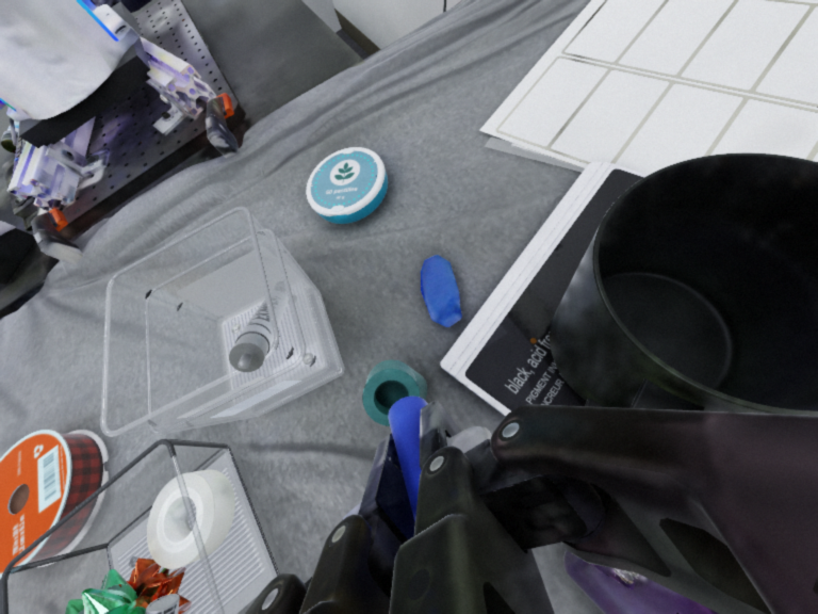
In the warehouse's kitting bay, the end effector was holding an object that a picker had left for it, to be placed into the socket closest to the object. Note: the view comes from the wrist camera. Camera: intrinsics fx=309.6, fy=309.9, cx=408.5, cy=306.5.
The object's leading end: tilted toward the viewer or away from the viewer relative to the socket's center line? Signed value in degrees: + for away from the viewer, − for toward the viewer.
-23
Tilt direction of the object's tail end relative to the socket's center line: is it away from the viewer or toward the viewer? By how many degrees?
23° away
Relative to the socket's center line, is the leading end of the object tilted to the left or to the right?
left
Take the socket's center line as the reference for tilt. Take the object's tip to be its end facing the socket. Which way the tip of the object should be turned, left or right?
It should be turned to the right.
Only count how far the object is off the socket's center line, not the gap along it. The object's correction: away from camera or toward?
Away from the camera.
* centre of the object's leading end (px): (408, 412)
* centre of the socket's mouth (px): (391, 397)
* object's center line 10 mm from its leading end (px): (414, 431)
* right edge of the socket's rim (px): (409, 396)
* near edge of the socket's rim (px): (390, 380)
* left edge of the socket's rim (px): (373, 399)
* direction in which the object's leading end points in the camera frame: [-0.22, -0.38, 0.90]
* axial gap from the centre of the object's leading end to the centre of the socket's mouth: 34 mm
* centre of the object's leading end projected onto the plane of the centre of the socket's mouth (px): (405, 389)
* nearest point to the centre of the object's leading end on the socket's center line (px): (391, 423)
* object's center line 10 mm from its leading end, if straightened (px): (410, 422)
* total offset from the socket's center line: 8 mm
